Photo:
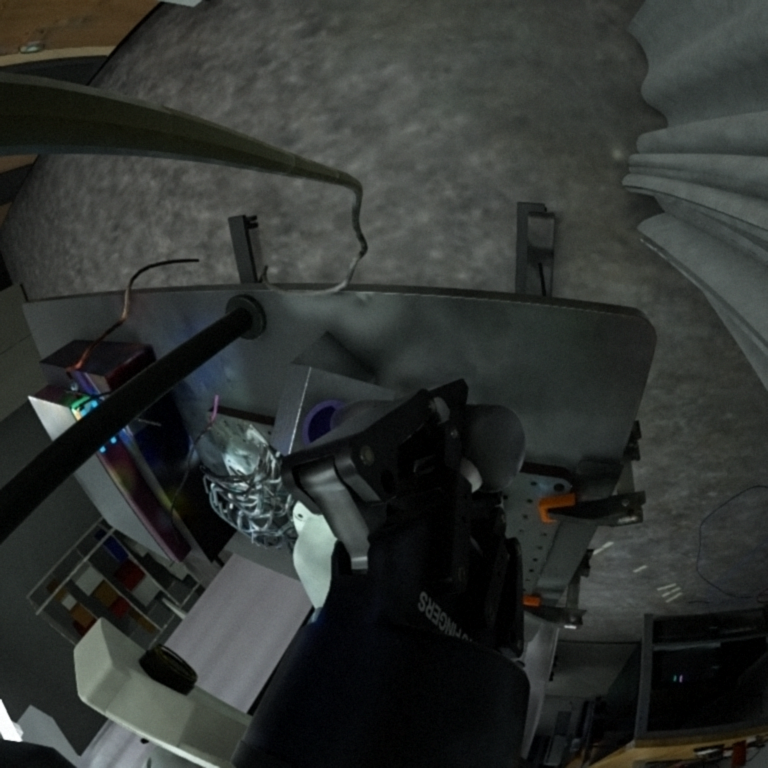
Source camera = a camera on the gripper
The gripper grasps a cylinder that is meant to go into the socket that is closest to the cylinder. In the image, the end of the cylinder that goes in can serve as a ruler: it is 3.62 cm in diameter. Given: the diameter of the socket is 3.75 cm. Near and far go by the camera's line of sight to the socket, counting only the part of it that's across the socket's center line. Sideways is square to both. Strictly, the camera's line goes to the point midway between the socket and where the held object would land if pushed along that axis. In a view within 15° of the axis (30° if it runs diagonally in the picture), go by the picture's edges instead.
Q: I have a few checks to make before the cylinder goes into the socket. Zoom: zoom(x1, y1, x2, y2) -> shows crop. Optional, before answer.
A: zoom(300, 350, 420, 470)
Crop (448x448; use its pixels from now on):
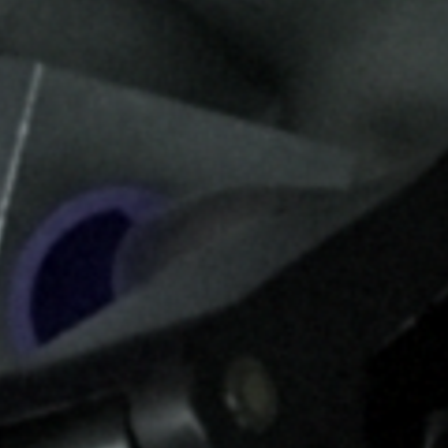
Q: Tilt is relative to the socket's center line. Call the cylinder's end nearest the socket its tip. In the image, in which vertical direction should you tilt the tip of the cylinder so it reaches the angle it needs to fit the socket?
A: Up
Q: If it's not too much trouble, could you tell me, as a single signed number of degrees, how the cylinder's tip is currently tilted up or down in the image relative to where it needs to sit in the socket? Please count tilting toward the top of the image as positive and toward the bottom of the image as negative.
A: -5°
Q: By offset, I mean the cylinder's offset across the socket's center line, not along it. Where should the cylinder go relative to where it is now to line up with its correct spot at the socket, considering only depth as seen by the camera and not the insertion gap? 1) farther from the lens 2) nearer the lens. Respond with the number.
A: 2
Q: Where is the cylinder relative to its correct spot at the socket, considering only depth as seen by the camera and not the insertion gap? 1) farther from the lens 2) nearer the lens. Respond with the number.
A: 1
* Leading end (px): [165, 272]
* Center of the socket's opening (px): [116, 300]
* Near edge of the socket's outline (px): [37, 267]
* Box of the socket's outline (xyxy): [30, 209, 198, 390]
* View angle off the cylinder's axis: 28 degrees
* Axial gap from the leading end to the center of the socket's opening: 2 mm
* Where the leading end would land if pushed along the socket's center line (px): [159, 270]
